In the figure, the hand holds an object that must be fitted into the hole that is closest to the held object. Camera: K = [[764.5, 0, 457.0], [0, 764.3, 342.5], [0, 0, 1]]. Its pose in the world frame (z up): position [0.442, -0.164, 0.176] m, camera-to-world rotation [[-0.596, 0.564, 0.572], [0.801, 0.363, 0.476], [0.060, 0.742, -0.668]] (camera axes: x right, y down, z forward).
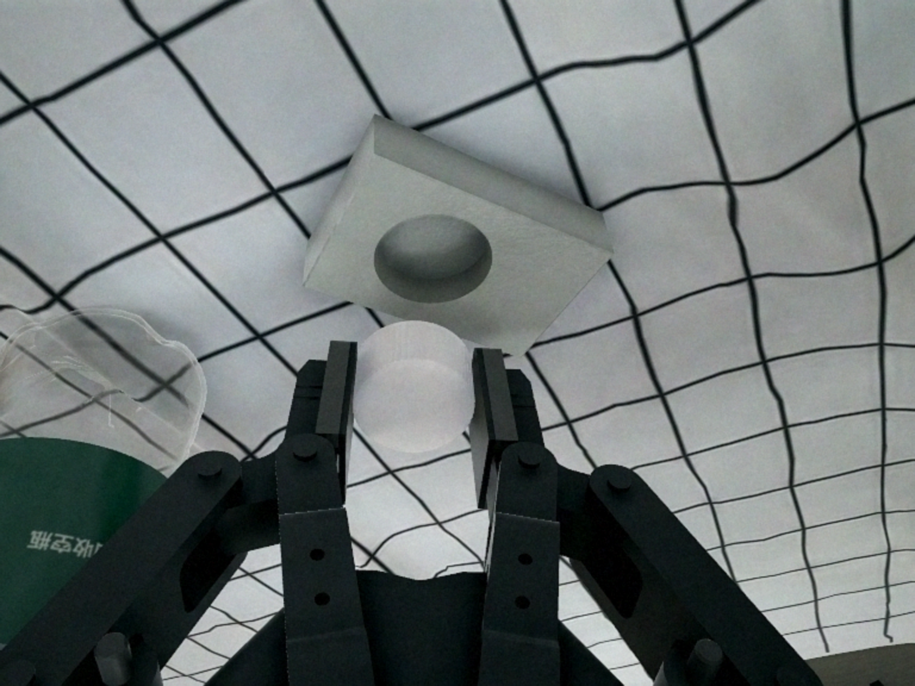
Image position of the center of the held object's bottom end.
x=413, y=368

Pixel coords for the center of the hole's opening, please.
x=433, y=261

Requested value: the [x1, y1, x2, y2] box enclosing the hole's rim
[373, 214, 492, 303]

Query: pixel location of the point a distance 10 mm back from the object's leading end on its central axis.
x=413, y=392

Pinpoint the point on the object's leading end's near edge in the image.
x=411, y=320

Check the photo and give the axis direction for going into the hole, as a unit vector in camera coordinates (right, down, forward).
[-0.06, -0.74, 0.67]

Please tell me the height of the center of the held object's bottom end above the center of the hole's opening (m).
0.0236 m

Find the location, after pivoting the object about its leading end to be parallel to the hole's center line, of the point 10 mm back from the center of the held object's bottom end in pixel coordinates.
x=414, y=398

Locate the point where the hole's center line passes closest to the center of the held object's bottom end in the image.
x=436, y=324

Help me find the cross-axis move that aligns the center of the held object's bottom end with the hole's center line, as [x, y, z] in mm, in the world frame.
[-17.6, -4.9, 0.0]

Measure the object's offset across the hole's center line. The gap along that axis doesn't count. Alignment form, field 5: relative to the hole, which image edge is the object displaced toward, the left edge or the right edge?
Left edge

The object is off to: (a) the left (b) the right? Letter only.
a

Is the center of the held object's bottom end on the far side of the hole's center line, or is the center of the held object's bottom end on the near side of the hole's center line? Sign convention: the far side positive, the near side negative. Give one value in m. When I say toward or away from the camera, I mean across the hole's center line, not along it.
0.0170

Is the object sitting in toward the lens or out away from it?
out

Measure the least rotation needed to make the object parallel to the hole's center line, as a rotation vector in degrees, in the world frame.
[-8, 10, 0]

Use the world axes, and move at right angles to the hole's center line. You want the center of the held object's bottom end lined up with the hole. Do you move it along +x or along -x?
-x

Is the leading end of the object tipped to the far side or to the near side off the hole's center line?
far side

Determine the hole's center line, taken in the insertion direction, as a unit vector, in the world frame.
[0.00, 0.00, -1.00]
